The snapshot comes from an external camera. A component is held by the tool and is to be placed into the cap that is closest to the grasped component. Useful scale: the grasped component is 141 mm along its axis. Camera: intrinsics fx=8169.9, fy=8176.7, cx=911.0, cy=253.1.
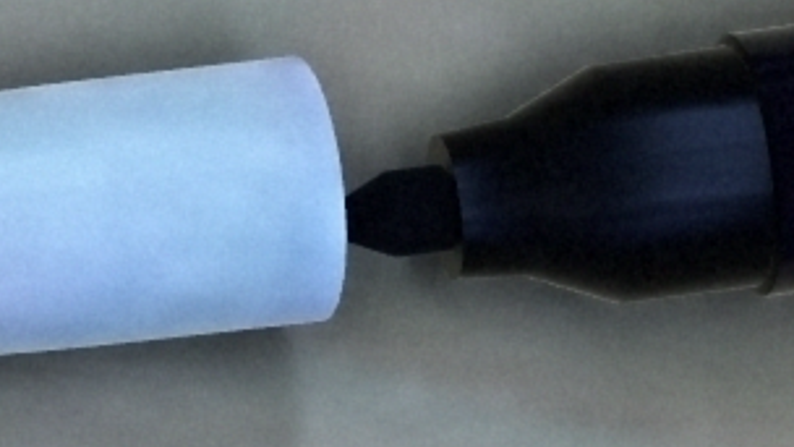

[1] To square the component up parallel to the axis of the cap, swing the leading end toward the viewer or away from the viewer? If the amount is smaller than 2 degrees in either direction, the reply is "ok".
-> Toward
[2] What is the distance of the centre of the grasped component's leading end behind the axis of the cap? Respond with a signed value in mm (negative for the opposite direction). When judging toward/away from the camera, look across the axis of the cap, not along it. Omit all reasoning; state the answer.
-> 1
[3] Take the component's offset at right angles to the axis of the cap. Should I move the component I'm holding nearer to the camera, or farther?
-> I should move it nearer.
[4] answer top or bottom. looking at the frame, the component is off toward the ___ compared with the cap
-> bottom
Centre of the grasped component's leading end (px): [330, 222]
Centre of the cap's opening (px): [308, 188]
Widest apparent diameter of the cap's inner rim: 258 px
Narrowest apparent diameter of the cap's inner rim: 67 px
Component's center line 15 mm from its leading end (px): [596, 186]
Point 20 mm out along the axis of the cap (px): [658, 149]
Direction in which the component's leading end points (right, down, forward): [-0.95, 0.13, -0.27]
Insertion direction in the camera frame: [-0.94, 0.11, -0.33]
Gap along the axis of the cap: 1 mm
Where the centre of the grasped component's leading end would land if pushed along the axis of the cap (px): [306, 225]
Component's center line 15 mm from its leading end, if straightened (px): [593, 192]
